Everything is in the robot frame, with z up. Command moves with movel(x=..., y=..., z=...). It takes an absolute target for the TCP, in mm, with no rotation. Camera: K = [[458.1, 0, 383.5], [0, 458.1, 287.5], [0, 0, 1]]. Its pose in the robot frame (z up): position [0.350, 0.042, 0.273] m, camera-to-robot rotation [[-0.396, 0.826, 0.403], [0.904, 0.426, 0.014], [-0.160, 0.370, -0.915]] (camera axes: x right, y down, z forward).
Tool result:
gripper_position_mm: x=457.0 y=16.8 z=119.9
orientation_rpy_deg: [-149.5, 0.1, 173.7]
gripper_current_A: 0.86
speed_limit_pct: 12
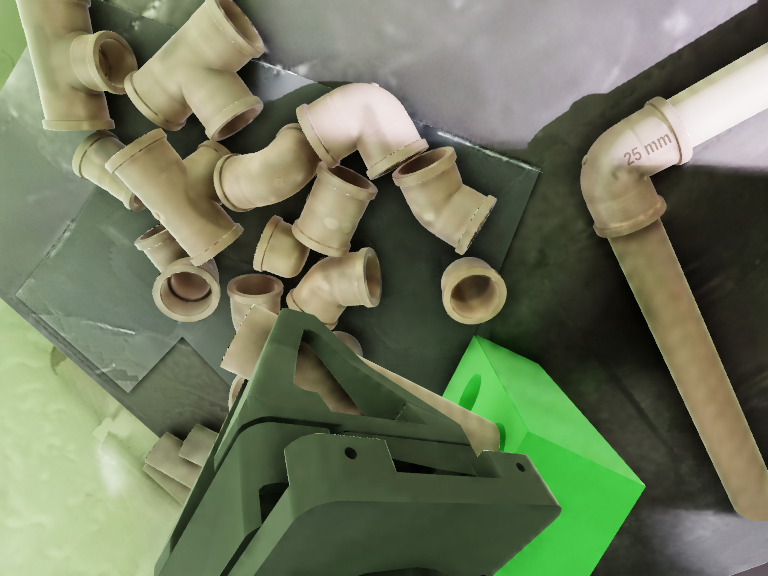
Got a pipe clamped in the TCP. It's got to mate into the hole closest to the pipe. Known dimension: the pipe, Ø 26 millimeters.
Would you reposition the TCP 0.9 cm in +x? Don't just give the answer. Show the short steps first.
Now at x=457.0 y=16.8 z=119.9
Move by x=9.0 y=0.0 z=0.0
x: 457.0 + 9.0 = 466.0
y: 16.8 + 0.0 = 16.8
z: 119.9 + 0.0 = 119.9
Answer: movel(x=466.0, y=16.8, z=119.9)
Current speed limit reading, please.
12%
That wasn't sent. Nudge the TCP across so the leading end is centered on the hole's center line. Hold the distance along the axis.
movel(x=456.4, y=16.8, z=121.5)
